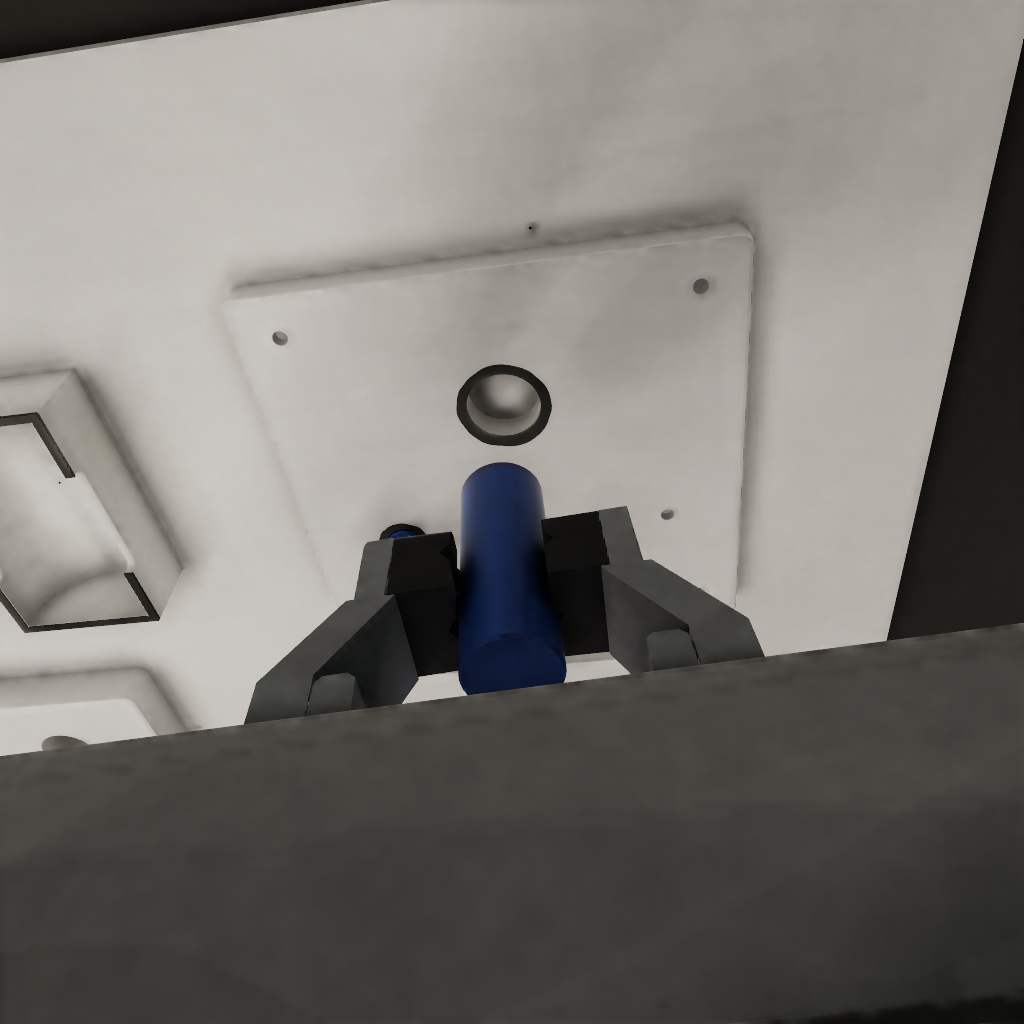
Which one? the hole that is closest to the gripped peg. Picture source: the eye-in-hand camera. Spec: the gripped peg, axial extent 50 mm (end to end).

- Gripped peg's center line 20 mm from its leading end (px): (505, 556)
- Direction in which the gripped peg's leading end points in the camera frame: [-0.04, -0.56, 0.83]
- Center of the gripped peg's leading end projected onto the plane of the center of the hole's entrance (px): (504, 406)

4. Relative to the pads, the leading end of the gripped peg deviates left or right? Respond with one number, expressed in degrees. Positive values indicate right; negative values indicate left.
0

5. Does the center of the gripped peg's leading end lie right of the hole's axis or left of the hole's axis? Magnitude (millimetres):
Right, 0.1 mm

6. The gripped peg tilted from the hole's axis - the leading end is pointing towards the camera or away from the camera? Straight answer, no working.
Away

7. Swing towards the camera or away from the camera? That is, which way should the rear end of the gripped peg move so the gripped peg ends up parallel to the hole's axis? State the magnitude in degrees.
Away, 6 degrees

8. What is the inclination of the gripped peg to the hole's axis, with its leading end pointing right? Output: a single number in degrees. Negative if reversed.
-3
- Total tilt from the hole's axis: 6 degrees
